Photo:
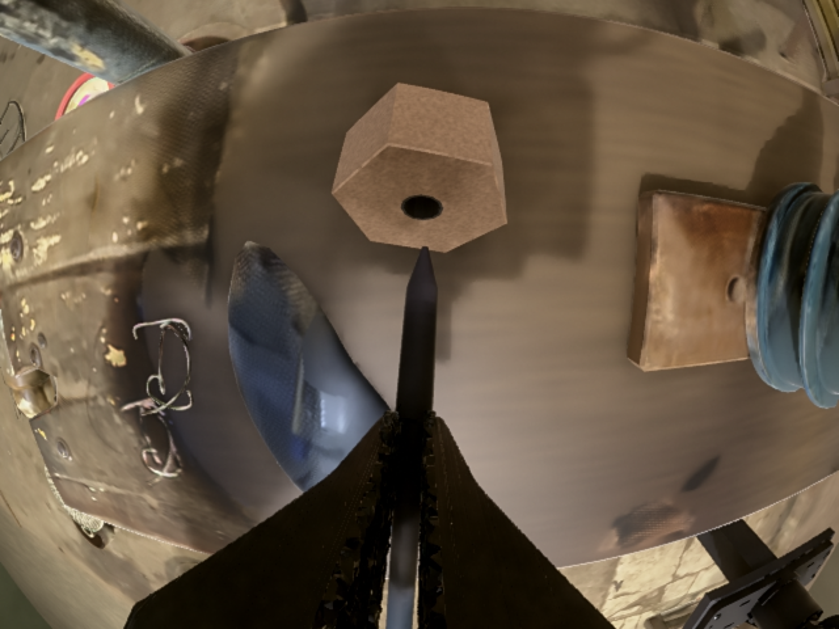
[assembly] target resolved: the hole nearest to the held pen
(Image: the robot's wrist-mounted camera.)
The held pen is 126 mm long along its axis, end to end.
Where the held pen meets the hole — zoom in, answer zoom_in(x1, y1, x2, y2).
zoom_in(340, 120, 560, 340)
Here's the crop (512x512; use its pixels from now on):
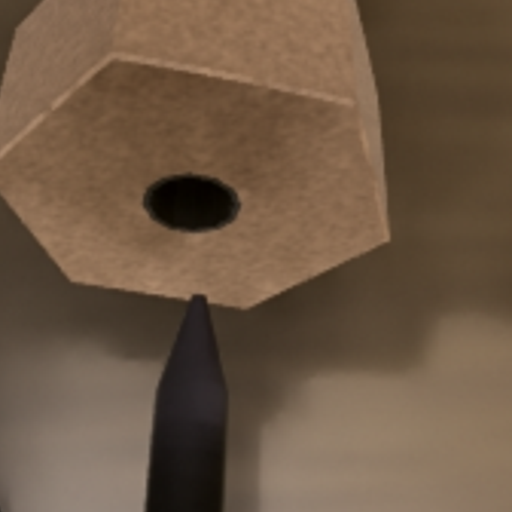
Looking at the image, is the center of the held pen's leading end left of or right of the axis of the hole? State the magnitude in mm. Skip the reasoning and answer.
Right, 1.7 mm
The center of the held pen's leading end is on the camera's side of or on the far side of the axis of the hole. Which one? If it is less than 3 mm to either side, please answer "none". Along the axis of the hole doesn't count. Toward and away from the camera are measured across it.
none
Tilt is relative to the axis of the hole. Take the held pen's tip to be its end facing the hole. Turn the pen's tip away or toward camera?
away
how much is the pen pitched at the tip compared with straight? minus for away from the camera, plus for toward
+7.5°
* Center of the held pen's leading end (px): (198, 296)
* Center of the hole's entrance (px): (191, 204)
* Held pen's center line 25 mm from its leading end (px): (185, 497)
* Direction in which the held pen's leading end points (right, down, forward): [0.07, -0.97, 0.24]
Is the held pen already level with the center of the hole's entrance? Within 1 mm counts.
No
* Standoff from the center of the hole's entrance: 14.0 mm
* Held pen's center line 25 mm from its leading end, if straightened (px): (186, 490)
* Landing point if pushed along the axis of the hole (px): (204, 206)
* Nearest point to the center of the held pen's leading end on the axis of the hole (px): (185, 295)
